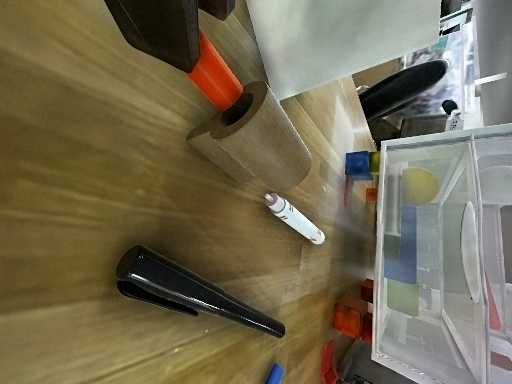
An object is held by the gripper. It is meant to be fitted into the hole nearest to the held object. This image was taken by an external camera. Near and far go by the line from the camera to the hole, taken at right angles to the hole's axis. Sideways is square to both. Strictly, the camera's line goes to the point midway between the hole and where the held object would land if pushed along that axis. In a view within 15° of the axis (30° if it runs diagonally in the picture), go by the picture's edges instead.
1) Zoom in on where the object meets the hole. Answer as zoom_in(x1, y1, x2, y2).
zoom_in(170, 40, 290, 160)
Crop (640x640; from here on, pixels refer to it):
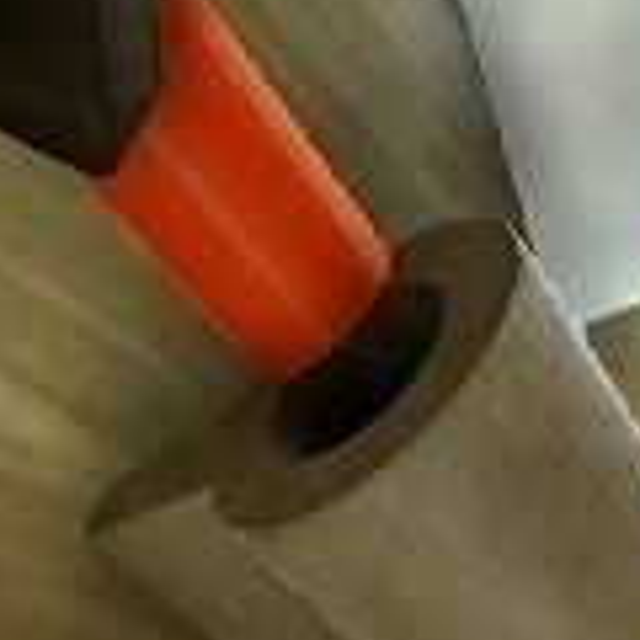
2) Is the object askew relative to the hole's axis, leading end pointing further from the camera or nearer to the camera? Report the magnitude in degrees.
0°
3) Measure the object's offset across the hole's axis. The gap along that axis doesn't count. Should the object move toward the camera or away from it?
toward
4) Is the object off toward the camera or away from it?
away
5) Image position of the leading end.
(324, 315)
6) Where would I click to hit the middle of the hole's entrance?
(352, 369)
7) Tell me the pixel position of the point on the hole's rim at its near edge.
(385, 409)
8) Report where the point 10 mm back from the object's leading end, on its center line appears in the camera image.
(235, 208)
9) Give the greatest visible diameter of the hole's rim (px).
237
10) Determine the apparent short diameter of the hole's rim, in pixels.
95
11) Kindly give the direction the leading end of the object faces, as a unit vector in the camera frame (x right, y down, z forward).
[0.57, 0.46, 0.68]
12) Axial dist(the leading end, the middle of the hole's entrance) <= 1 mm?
yes
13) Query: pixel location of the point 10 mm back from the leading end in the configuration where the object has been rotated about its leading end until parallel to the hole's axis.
(235, 208)
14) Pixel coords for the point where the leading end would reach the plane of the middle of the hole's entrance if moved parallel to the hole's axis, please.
(325, 316)
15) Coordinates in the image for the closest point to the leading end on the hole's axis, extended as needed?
(351, 368)
